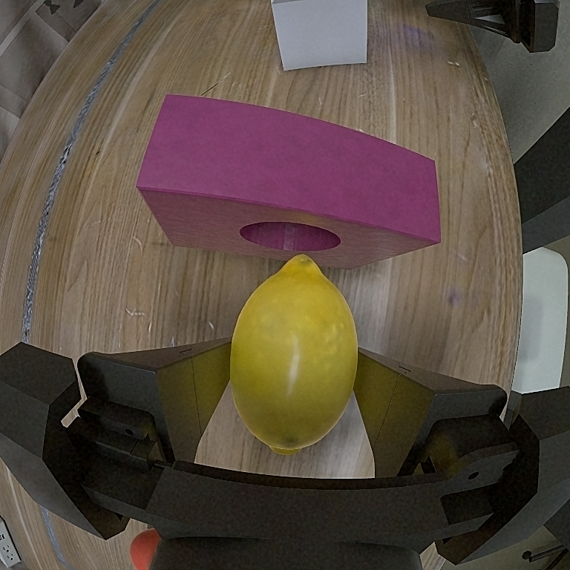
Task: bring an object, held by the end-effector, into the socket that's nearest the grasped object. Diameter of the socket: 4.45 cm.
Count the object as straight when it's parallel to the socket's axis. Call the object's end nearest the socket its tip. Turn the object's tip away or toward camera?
away
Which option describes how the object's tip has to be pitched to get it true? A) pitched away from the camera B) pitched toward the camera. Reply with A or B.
A
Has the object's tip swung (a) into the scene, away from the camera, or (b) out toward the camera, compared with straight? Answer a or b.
b
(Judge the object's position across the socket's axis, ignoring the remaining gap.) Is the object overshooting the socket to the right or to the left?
right
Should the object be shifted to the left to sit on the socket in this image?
Yes
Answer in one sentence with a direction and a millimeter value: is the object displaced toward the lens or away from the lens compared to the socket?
It is displaced 2.5 mm away from the lens.
